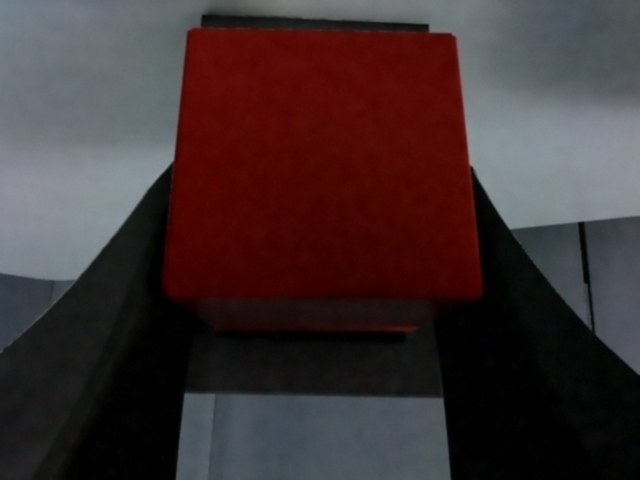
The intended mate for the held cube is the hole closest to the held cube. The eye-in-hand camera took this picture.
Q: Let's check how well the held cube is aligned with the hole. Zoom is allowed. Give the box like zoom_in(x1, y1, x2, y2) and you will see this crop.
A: zoom_in(70, 90, 460, 480)
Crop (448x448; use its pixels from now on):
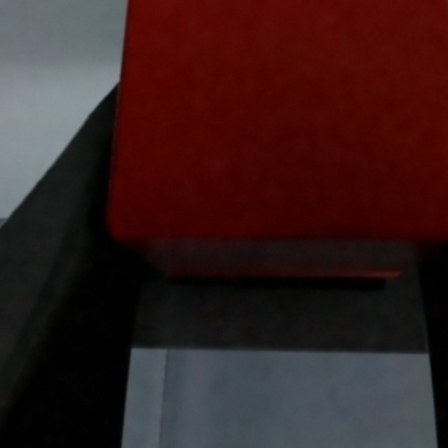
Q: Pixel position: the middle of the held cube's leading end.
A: (282, 168)
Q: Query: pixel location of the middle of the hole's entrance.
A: (279, 180)
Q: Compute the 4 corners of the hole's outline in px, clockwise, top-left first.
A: (180, 78), (381, 84), (385, 290), (166, 285)
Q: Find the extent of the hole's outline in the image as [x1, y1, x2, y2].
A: [166, 78, 385, 290]
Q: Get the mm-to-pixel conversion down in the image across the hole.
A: 4.0
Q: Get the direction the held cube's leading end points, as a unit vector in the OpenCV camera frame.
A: [-0.03, 0.30, 0.95]
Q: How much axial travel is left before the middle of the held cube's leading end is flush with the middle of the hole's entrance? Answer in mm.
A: Can't tell exactly from nearly end-on: probably 6 to 21 mm. A look from the side would settle it.
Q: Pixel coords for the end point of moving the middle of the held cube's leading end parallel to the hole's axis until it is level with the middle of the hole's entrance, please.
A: (281, 177)
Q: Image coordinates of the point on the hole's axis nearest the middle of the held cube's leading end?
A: (279, 171)
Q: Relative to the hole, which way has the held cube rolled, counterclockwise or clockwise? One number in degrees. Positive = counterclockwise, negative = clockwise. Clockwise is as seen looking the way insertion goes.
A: 1
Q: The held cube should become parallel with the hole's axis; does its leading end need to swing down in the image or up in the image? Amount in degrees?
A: up, 4°
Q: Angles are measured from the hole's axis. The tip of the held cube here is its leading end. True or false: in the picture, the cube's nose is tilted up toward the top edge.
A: False
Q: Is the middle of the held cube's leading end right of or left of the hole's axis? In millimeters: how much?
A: right, 1 mm
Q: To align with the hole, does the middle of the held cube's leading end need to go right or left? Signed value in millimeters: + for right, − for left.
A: -1
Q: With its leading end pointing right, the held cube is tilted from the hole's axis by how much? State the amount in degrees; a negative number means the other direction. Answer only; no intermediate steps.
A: 0
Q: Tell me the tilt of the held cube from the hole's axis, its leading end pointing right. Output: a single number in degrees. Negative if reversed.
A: 0
